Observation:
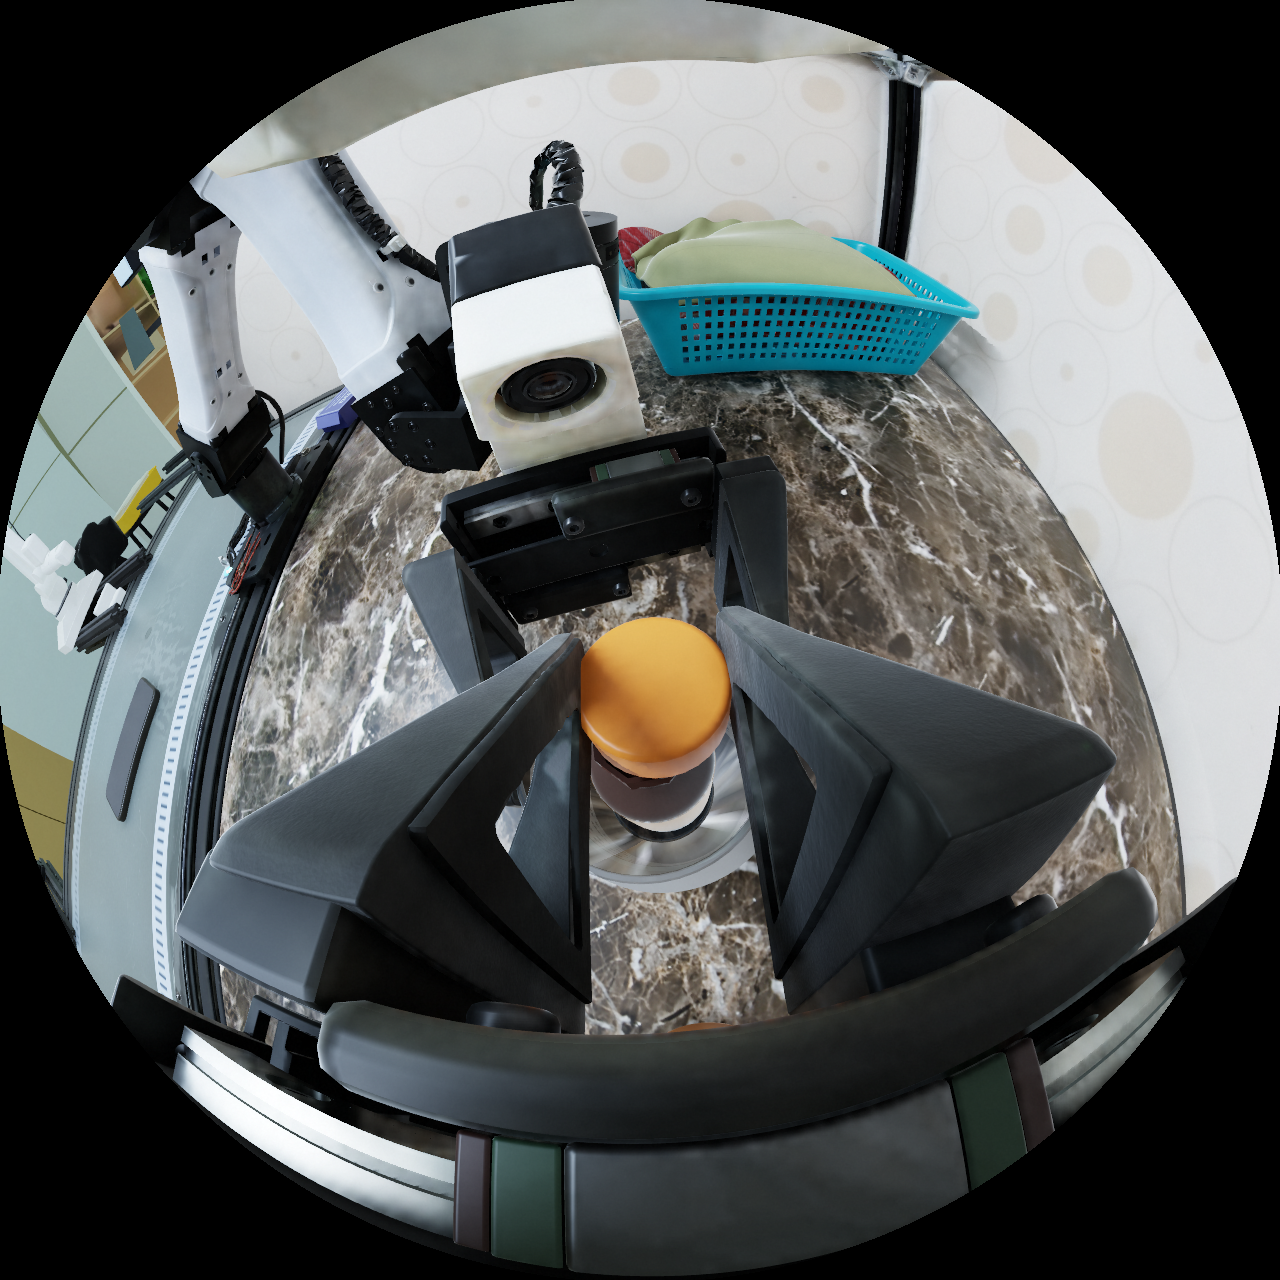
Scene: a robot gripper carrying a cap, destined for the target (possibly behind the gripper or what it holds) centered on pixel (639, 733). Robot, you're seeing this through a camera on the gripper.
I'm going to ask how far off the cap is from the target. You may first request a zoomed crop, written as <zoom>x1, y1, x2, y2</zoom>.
<zoom>560, 610, 790, 840</zoom>
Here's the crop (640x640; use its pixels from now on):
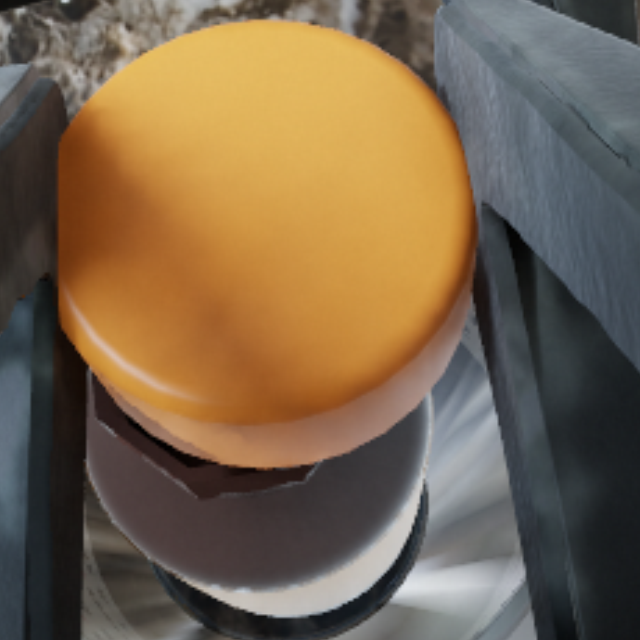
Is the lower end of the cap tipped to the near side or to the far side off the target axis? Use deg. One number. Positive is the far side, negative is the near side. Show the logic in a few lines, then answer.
Lower end at (270, 273)
10 mm back along its center line: (257, 221)
If it were straight, that would be at (259, 229)
The difference has a component of 8.9 px to the far side
At about 12.41 px/mm, that's 8.9 / 12.41 = 0.7 mm
Its top leans asin(0.7 / 10) = 4° that way, so its lower end points to the near side
=> -4
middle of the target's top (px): (221, 344)
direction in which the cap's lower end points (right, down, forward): [0.14, 0.52, 0.84]
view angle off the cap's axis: 24°
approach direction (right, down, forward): [0.11, 0.46, 0.88]
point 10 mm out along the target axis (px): (208, 313)
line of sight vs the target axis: 17°
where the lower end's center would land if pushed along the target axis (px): (284, 329)
